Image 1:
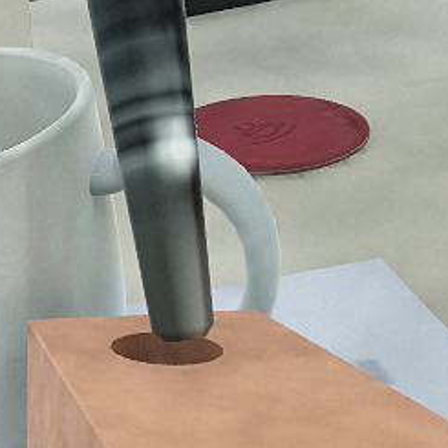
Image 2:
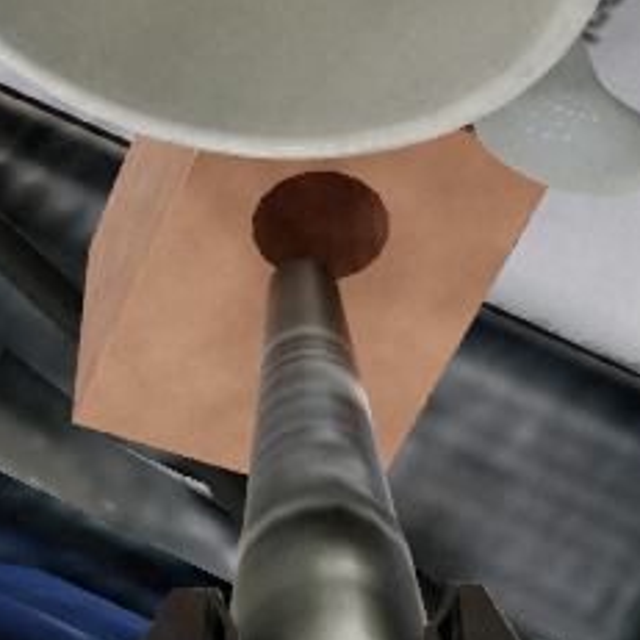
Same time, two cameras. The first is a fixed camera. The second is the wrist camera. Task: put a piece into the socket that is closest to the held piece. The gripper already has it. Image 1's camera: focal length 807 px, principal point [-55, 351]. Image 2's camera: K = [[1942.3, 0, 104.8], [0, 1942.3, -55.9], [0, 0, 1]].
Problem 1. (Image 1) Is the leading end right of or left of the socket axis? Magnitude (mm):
2.9 mm right
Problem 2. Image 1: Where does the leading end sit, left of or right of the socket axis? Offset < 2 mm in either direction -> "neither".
Right
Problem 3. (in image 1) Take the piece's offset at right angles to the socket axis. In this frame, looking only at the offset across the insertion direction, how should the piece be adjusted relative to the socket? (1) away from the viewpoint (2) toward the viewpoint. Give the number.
1
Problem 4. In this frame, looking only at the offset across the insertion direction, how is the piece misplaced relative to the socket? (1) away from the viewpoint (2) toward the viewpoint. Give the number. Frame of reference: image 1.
2
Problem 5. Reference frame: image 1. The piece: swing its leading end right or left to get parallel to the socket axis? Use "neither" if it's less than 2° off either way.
Left
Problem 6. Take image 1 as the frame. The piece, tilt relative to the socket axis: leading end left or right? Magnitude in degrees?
11° right
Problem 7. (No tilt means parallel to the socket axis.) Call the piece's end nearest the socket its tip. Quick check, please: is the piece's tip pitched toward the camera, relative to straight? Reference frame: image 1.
Yes
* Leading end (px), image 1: [184, 339]
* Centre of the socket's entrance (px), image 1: [166, 347]
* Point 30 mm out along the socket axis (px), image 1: [176, 171]
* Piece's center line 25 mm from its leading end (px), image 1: [162, 186]
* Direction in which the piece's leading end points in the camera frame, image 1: [0.16, 0.99, 0.05]
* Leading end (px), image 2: [302, 286]
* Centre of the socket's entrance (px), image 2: [320, 227]
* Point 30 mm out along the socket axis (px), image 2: [331, 373]
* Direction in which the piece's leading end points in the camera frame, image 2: [0.07, -0.21, 0.97]
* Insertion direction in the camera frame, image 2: [0.05, -0.48, 0.88]
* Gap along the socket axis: 3.9 mm
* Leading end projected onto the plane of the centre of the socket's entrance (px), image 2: [301, 269]
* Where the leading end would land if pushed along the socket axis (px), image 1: [183, 361]
